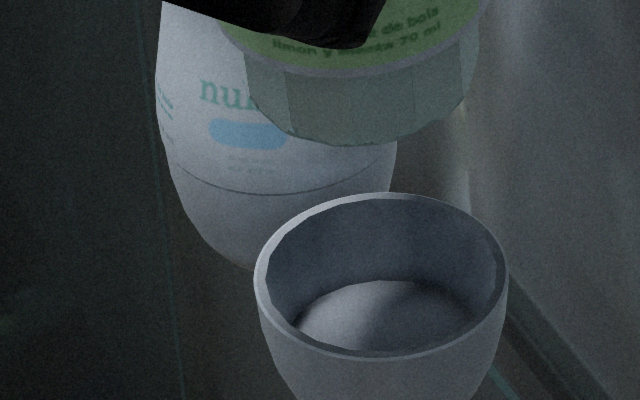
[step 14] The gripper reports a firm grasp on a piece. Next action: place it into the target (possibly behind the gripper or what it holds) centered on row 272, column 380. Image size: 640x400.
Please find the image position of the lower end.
[360, 67]

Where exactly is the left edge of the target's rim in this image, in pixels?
[265, 277]

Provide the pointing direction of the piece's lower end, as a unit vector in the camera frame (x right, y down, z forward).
[0.09, 0.72, 0.69]

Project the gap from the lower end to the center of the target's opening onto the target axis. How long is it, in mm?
52 mm

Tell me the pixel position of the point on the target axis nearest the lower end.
[371, 70]

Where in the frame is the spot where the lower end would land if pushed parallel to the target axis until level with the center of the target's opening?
[370, 268]

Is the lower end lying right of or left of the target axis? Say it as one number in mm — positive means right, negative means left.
-2

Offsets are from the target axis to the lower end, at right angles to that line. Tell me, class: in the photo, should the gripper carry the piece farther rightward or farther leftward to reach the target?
It should carry it farther rightward.

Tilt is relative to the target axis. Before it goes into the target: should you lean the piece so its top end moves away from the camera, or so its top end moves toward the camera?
away

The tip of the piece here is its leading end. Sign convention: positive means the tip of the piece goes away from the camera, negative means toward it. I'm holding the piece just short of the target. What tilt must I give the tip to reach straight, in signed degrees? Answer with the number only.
-4

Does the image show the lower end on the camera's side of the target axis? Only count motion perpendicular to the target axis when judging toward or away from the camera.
no

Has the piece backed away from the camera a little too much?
Yes

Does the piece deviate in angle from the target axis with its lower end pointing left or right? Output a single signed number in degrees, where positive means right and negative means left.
2

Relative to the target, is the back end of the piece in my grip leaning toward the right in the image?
No
